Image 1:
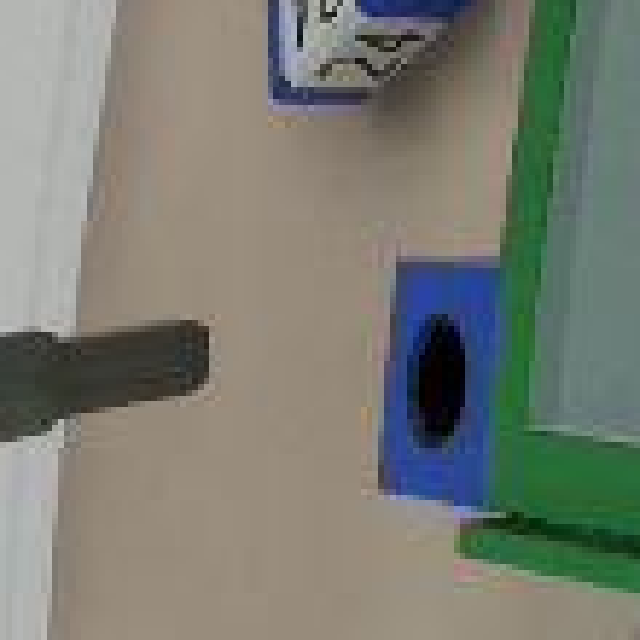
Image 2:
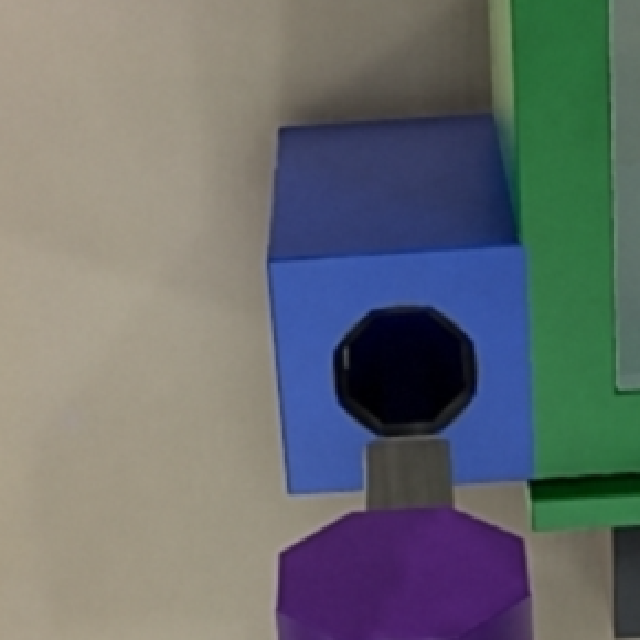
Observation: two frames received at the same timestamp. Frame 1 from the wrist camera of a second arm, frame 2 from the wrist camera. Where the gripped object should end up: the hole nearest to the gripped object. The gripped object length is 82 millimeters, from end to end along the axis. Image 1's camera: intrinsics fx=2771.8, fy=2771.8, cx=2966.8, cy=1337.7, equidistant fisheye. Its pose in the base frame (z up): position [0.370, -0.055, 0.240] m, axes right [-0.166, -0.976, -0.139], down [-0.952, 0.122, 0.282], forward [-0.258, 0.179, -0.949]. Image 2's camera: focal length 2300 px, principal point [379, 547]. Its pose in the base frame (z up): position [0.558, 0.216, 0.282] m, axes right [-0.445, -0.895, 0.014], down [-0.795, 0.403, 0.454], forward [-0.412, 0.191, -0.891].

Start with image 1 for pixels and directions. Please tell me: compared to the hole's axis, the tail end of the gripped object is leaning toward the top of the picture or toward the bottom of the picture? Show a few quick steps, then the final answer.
Leading end at [200, 352]
20 mm back along its center line: [53, 378]
If it were straight, that would be at [54, 364]
The difference has a component of 13.7 px toward the bottom of the picture
At about 9.58 px/mm, that's 13.7 / 9.58 = 1.4 mm
Its tail end leans asin(1.4 / 20) = 4° that way, so its leading end points toward the top of the picture
So: down
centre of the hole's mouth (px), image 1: [435, 381]
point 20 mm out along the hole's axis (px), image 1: [301, 391]
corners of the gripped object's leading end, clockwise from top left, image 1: [189, 318], [212, 321], [211, 385], [188, 382]
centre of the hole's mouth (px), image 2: [405, 373]
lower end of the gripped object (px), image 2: [408, 463]
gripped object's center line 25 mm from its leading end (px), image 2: [414, 606]
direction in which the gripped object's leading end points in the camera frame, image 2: [-0.01, -0.52, 0.86]
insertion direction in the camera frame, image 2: [-0.01, -0.45, 0.89]
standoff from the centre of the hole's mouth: 34.9 mm
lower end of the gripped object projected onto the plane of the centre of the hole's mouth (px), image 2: [400, 327]
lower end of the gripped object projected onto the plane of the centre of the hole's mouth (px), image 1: [438, 336]
